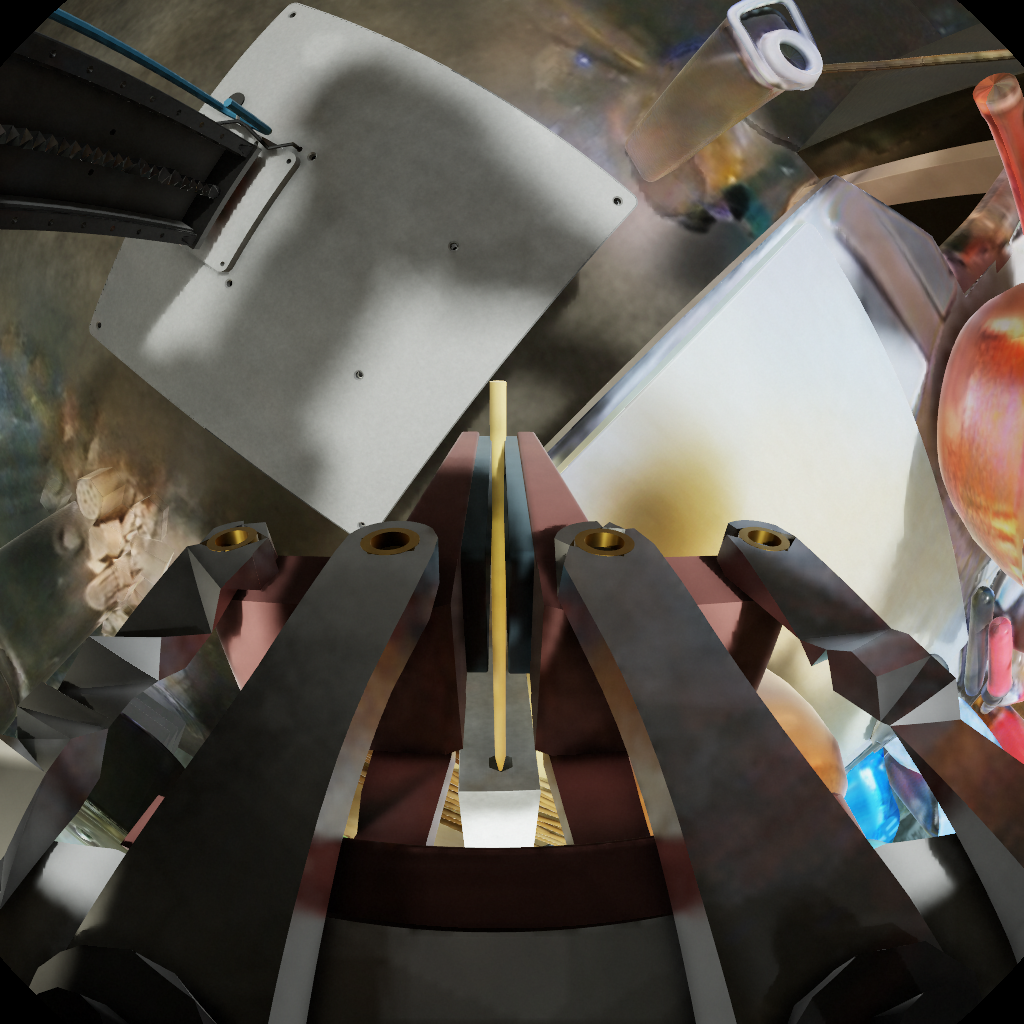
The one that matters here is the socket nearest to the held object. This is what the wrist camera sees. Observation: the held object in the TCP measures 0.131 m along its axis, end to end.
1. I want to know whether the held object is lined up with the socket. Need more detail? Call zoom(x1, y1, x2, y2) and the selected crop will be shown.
zoom(430, 710, 550, 830)
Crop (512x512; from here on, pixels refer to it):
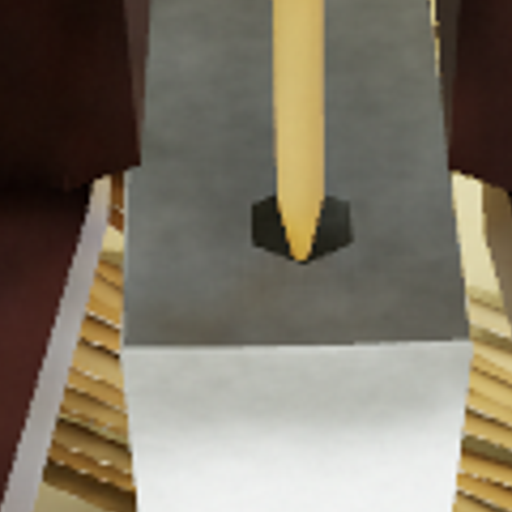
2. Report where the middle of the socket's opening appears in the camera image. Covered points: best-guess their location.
(301, 224)
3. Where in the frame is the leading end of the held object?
(300, 253)
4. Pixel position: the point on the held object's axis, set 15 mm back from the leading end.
(299, 146)
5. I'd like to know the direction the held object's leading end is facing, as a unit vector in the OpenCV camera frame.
[-0.01, 0.92, 0.38]
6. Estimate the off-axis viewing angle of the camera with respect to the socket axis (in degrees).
36
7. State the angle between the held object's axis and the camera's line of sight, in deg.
36
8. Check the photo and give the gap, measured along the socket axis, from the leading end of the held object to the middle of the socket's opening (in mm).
2.4
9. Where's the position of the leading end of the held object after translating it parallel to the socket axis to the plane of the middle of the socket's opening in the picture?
(300, 268)
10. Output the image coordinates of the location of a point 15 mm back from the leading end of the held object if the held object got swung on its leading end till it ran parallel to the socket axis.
(301, 147)
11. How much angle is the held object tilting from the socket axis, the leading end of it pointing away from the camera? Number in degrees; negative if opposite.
0
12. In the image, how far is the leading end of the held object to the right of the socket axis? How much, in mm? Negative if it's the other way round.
0.0
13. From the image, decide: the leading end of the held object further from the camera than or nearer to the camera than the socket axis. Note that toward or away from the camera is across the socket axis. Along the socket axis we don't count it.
Nearer
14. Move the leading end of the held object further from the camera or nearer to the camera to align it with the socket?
Further
